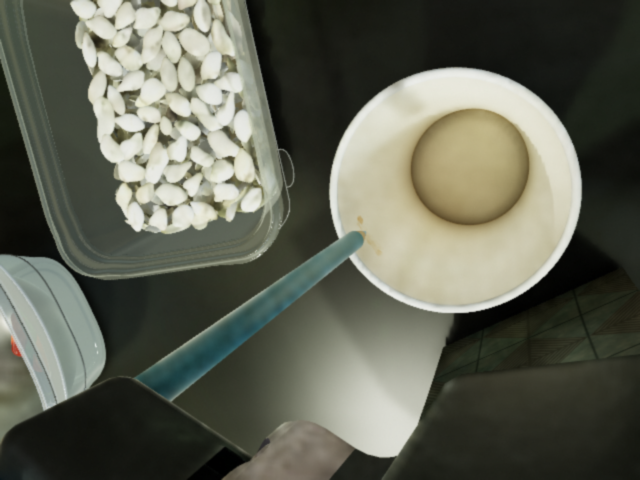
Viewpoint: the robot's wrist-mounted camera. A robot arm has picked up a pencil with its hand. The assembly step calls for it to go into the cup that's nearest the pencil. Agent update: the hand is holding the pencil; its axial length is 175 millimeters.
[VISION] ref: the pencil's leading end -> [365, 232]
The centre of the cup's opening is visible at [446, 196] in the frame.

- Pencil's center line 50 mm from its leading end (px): [320, 265]
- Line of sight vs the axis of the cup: 10°
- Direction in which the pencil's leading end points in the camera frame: [0.34, -0.21, 0.92]
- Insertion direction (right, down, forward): [0.32, -0.21, 0.93]
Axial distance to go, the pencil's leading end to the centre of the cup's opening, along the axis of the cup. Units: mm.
Can't tell exactly when looking along the axis: roughly 0 to 15 mm. A look from the side would settle it.
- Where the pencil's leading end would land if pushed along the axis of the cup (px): [365, 231]
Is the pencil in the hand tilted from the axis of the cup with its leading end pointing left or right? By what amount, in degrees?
Right, 1°
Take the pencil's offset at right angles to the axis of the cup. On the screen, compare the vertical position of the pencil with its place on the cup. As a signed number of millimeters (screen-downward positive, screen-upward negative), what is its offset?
+15.2 mm
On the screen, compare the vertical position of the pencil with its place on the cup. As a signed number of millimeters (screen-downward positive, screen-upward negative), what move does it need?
-15.2 mm
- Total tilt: 1°
